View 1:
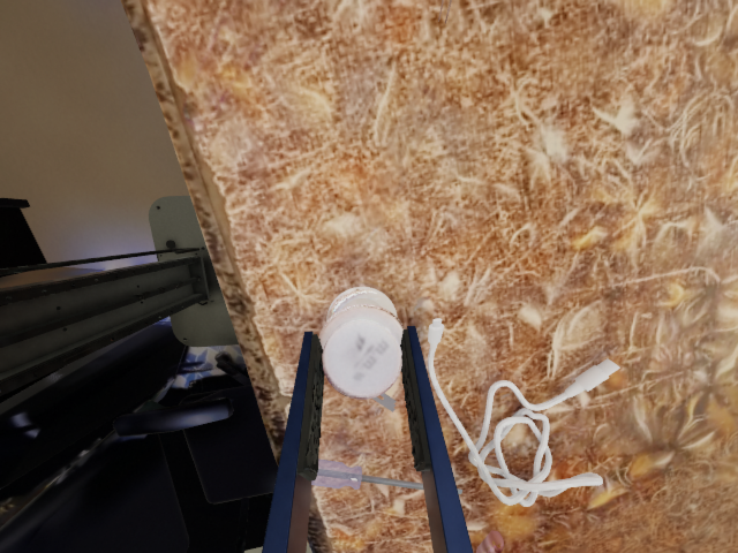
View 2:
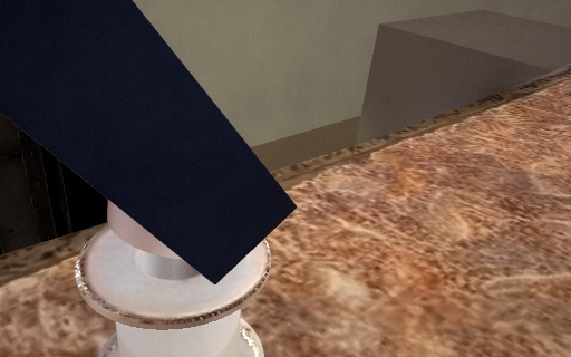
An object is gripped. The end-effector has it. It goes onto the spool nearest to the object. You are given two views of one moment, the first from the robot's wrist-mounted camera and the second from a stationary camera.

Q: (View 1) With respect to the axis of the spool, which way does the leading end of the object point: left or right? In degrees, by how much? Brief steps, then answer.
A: Leading end at (362, 353)
10 mm back along its center line: (362, 360)
If it were straight, that would be at (362, 363)
The difference has a component of 0.5 px left
At about 2.05 px/mm, that's 0.5 / 2.05 = 0.2 mm
Its tail end leans asin(0.2 / 10) = 1° that way, so its leading end points right
=> Right, 1°
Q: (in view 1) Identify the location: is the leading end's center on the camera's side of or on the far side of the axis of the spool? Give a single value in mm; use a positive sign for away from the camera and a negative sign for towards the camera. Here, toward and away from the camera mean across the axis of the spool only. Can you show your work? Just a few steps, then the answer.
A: View 1: leading end at (362, 353), spool at (363, 348)
View 2: leading end at (183, 220), spool at (176, 254)
Let g be the gap along the axis, d the offset away from view 1's camera, and s the offset to the right in view 1
s ≈ -0.7 mm
In view 1 it looks 2.5 mm out along the axis: 0.46 g + 0.89 d = 2.5
In view 2 it looks 9.0 mm out along the axis: 0.8 g - 0.18 d - 0.57 s = 9.0
Solving: g = 10.2 mm, d = -2.5 mm
=> -2.5
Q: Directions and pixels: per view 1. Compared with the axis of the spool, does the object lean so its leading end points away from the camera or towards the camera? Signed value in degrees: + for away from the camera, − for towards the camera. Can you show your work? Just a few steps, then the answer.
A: If it were straight, the object would be seen about 29° from end-on
It's seen about 18° from end-on
Its tail end leans 29 - 18 = 11° towards the camera, so its leading end points away from the camera
=> 11
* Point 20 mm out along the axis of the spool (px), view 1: (364, 368)
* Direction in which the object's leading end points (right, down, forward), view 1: [-0.01, -0.02, 1.00]
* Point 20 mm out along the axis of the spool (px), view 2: (173, 191)
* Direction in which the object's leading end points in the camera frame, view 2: [-0.20, 0.91, 0.37]
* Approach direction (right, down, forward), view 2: [-0.06, 0.88, 0.48]
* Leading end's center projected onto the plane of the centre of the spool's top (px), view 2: (184, 250)
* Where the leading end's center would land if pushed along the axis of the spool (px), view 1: (362, 344)
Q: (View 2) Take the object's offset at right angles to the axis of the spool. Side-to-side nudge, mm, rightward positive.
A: -2.2 mm
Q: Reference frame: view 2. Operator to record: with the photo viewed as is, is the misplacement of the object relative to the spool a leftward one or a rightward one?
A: Rightward
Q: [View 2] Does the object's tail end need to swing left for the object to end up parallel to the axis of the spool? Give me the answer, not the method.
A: Yes
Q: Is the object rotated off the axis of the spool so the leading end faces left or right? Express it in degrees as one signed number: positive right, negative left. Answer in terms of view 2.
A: -9
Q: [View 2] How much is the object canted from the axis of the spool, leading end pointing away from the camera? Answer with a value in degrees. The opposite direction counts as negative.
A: -5
